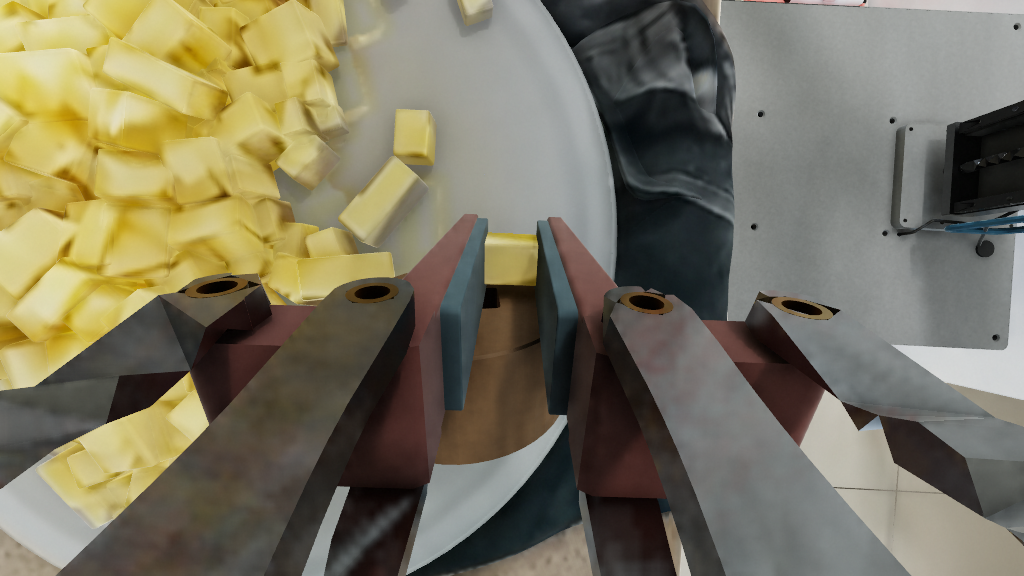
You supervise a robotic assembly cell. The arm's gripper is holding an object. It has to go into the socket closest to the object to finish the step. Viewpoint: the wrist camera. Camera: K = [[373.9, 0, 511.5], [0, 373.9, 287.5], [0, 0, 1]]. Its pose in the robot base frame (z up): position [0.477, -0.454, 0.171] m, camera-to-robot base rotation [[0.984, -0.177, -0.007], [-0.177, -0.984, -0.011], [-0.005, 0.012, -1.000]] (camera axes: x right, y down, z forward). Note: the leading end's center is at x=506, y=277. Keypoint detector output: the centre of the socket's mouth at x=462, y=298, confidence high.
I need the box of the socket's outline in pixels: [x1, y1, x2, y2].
[422, 287, 500, 312]
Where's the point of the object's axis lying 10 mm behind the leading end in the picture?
x=509, y=244
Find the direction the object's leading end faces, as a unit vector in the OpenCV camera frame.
[-0.08, 0.93, 0.37]
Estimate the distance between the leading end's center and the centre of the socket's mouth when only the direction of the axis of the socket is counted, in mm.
5 mm
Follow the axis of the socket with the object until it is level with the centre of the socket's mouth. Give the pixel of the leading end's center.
x=507, y=294
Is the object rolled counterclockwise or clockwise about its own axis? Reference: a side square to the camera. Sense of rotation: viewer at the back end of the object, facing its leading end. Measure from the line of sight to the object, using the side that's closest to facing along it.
Counterclockwise
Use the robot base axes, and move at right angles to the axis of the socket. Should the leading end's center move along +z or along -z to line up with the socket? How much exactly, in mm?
+z, 3 mm
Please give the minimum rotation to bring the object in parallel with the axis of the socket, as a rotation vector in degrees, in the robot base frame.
[1, -2, 4]
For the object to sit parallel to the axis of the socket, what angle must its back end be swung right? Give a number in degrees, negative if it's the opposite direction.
-5
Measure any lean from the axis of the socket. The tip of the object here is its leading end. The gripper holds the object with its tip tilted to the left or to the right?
The tip is tilted to the left.
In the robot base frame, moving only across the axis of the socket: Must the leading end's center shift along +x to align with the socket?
No
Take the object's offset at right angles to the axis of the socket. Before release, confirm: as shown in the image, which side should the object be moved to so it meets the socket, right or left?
Left
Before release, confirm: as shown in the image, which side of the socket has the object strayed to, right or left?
Right
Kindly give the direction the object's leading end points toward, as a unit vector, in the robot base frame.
[-0.24, -0.90, -0.36]
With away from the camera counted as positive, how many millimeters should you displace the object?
-2 mm
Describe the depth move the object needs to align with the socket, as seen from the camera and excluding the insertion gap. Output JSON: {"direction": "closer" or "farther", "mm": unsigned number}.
{"direction": "closer", "mm": 2}
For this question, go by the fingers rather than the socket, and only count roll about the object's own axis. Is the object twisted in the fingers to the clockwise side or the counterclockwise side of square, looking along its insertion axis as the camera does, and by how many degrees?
the counterclockwise side, 7 degrees
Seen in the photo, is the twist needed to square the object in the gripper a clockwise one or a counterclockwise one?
It's a clockwise twist.
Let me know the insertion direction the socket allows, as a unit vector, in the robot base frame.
[-0.16, -0.91, -0.38]
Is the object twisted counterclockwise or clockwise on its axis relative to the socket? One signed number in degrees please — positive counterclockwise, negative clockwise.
0
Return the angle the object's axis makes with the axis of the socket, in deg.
5 degrees
